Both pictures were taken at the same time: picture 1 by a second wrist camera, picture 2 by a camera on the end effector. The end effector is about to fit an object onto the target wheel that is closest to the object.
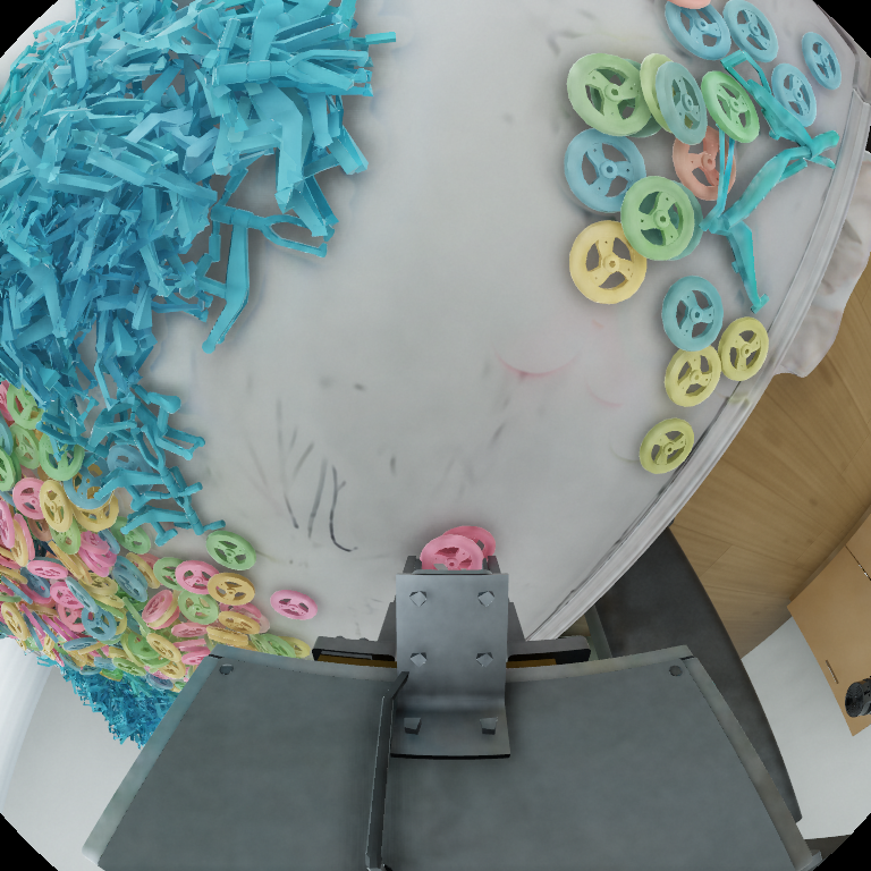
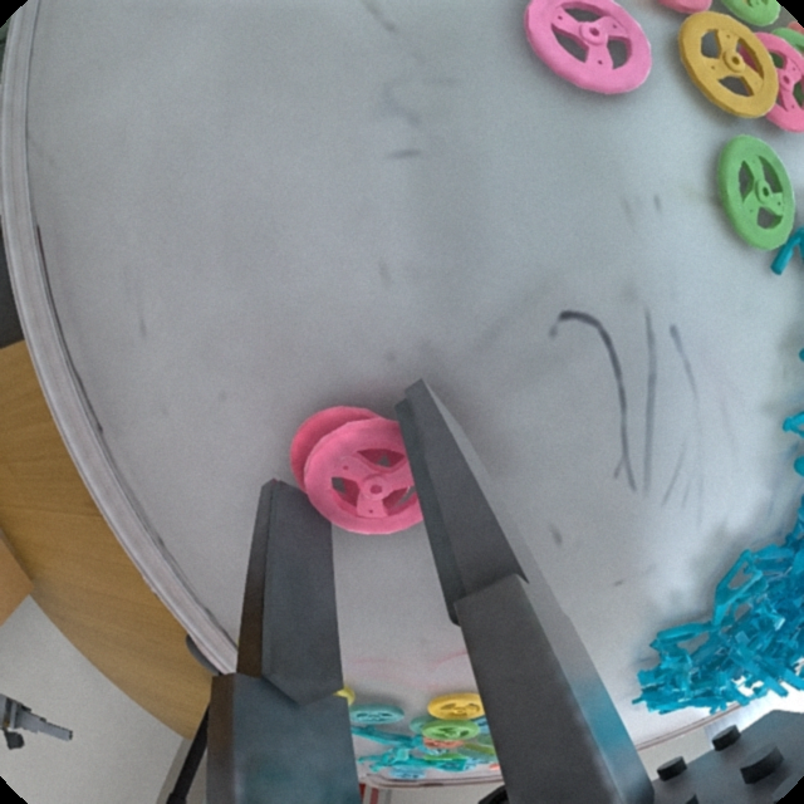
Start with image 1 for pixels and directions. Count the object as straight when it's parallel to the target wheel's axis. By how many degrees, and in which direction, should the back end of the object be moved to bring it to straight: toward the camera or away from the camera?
11°, away from the camera
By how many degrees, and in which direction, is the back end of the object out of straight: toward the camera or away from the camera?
11°, toward the camera
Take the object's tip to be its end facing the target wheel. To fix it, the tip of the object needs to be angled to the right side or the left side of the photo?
It needs to be angled to the left side.
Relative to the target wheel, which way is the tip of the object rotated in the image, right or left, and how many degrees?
Right, 3 degrees
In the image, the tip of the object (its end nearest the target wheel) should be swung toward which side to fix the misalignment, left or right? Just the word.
left
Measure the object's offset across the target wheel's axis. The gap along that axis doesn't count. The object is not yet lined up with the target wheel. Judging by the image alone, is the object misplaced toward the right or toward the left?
Toward the left
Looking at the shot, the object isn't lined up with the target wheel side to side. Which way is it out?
Left
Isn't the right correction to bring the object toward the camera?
No
